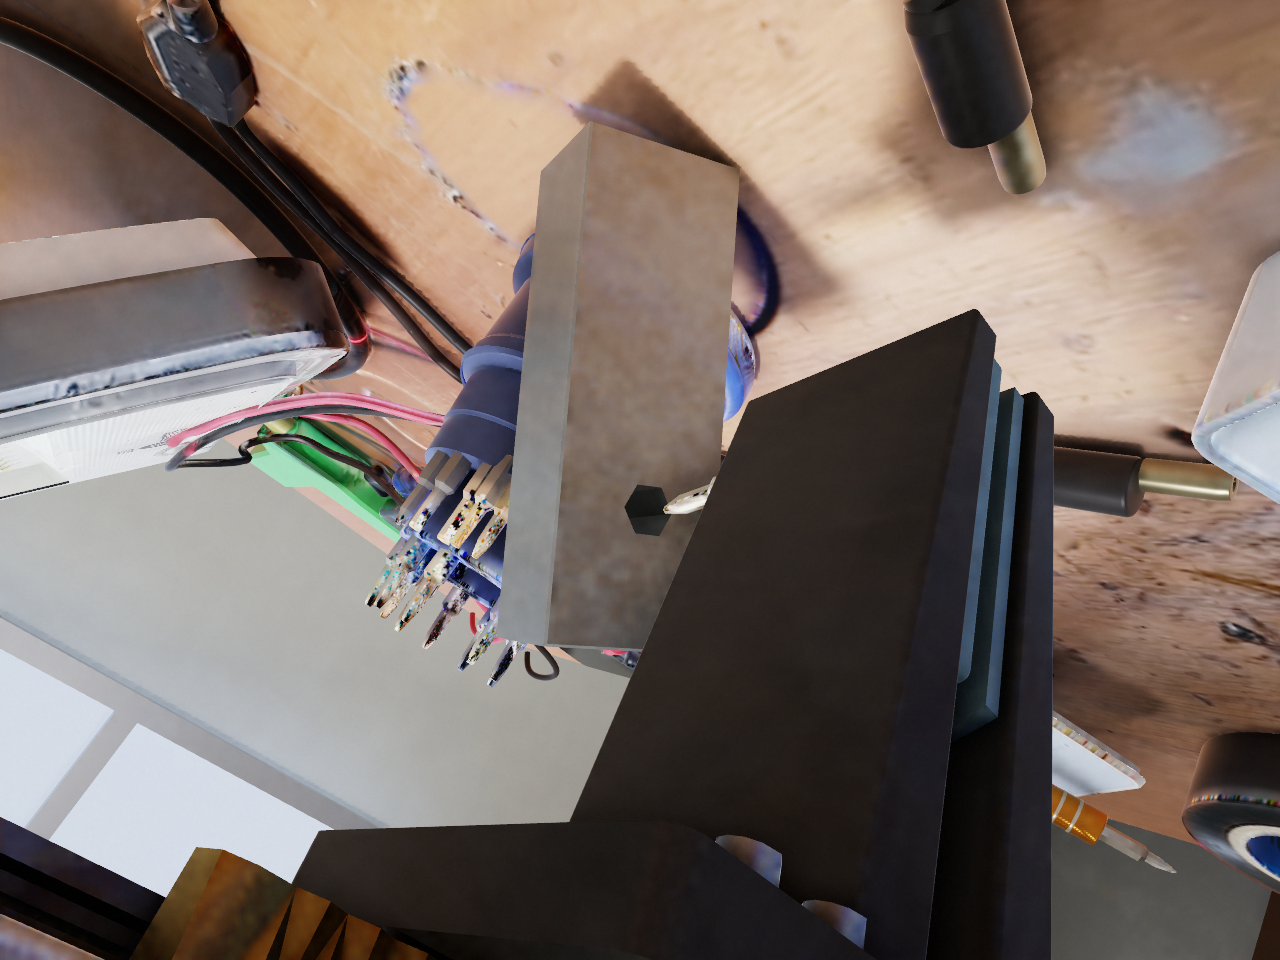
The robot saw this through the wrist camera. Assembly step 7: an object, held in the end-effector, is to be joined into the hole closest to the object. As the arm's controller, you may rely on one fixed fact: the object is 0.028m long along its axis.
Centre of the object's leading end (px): [665, 510]
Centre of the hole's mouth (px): [648, 510]
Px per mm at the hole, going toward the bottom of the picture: 7.1
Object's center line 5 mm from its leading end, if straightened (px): [683, 508]
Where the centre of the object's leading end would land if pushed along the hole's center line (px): [654, 511]
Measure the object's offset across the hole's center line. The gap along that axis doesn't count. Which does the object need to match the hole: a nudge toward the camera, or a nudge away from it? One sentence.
It needs a nudge toward the camera.
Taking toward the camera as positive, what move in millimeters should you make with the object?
1.0 mm
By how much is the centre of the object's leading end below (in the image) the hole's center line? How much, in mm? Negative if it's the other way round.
0.3
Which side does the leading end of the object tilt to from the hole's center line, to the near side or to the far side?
Near side
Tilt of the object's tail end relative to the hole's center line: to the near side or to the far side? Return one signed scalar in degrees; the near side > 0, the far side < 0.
-19.5
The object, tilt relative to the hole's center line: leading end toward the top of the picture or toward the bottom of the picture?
Down
